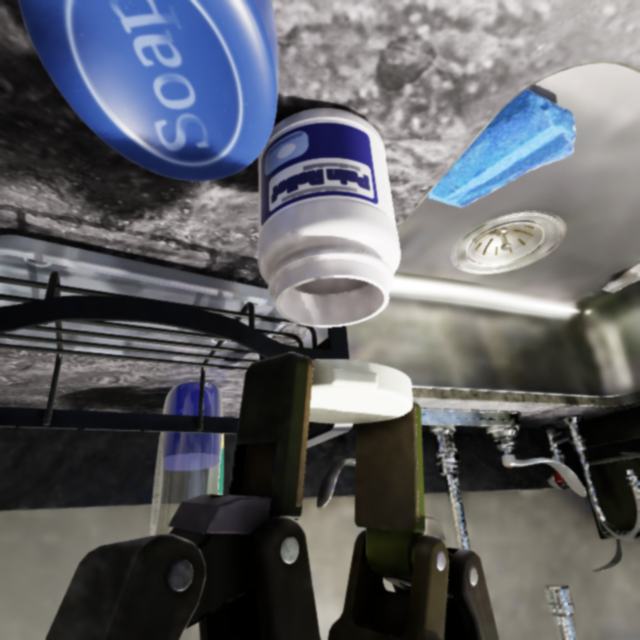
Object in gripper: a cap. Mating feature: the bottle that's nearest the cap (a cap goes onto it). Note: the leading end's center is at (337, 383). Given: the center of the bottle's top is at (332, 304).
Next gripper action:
Tilt the cap's tail end 5° to the right, pivoting on its leading end. Move the cap 3 mm further from the camera. Then slide it straight on.
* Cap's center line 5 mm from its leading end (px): (336, 399)
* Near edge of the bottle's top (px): (330, 275)
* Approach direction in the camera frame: [-0.06, -0.91, 0.42]
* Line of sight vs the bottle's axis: 63°
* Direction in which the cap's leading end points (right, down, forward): [0.03, -0.91, 0.41]
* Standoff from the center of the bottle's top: 27 mm
